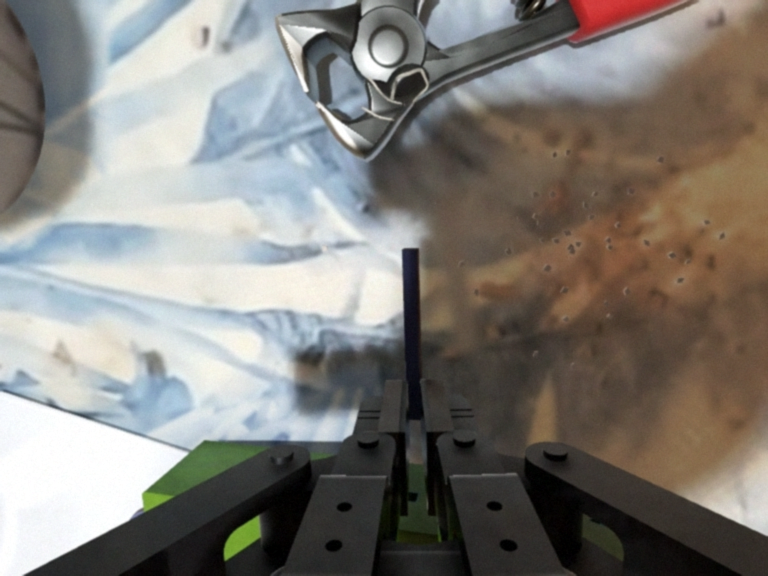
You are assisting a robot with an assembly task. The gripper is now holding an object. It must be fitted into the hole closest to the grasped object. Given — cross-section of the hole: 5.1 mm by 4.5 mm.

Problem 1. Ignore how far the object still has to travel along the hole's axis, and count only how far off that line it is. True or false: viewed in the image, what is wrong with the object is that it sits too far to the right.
True

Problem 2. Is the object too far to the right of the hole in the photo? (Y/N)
Y

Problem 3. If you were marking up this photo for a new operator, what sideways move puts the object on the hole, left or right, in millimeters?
Left, 2.1 mm

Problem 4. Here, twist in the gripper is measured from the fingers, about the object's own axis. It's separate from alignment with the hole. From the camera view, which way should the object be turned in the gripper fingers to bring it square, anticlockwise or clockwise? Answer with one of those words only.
anticlockwise

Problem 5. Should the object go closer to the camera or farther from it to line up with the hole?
Closer

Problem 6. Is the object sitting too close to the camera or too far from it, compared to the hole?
Too far
